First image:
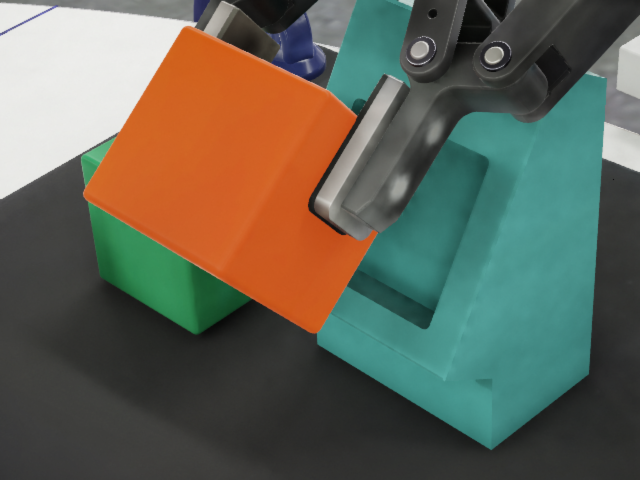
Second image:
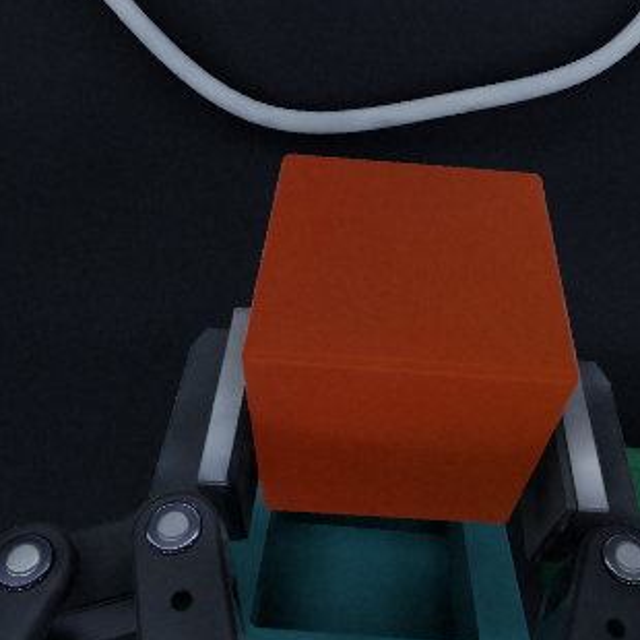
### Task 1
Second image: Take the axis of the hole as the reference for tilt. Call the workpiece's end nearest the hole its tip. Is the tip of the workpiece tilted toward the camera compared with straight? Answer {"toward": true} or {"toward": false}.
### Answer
{"toward": false}

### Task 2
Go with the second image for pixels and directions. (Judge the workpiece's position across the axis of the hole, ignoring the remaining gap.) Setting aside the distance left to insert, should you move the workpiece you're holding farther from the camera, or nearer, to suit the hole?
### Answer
Nearer

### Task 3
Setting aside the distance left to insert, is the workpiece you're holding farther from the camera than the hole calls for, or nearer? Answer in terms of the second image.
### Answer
Farther
